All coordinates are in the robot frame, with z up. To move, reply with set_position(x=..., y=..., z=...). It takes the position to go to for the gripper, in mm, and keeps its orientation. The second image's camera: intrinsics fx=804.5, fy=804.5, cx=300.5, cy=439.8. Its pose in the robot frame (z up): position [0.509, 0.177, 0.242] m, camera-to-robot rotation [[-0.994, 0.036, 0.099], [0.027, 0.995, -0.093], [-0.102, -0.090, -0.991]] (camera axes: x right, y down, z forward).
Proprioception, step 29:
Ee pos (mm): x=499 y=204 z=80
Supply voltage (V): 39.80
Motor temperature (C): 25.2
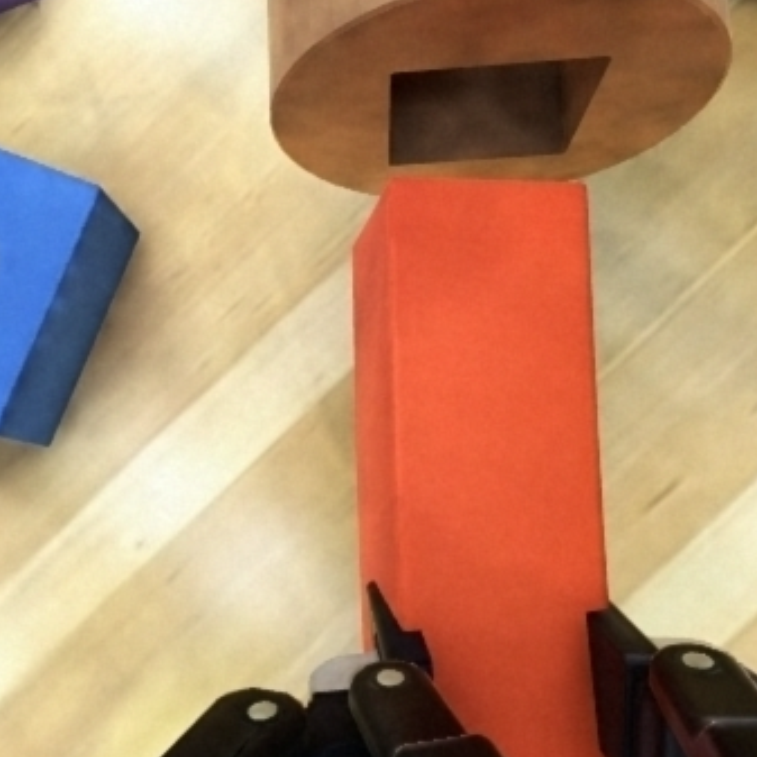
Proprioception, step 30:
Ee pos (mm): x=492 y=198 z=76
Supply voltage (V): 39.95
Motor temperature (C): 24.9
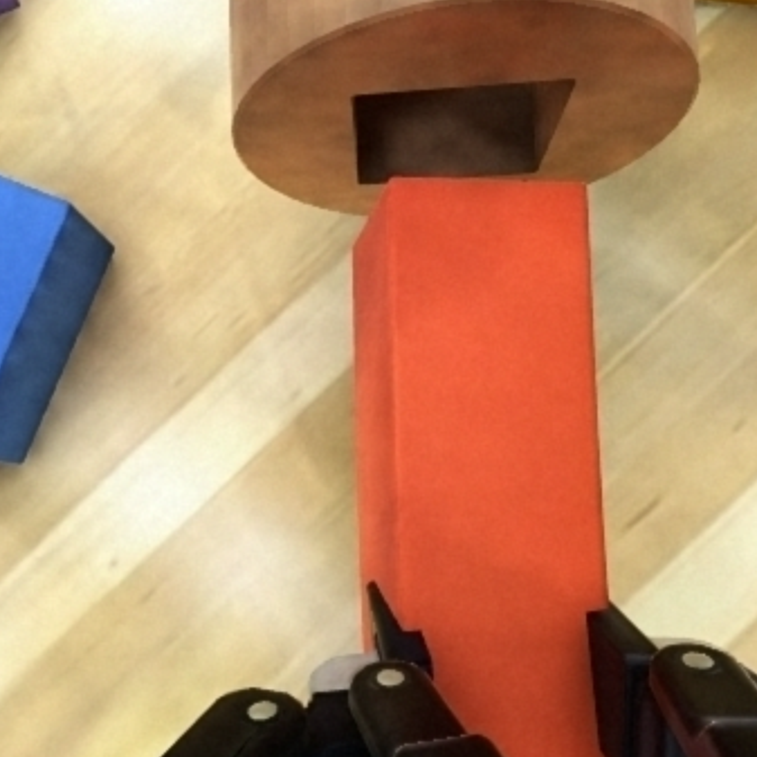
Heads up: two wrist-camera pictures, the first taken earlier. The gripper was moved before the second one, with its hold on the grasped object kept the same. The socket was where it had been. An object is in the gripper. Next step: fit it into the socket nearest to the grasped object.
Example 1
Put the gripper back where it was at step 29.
set_position(x=499, y=204, z=80)
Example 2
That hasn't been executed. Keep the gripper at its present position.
set_position(x=492, y=198, z=76)
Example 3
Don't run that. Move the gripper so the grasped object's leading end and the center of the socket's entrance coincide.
set_position(x=492, y=182, z=77)
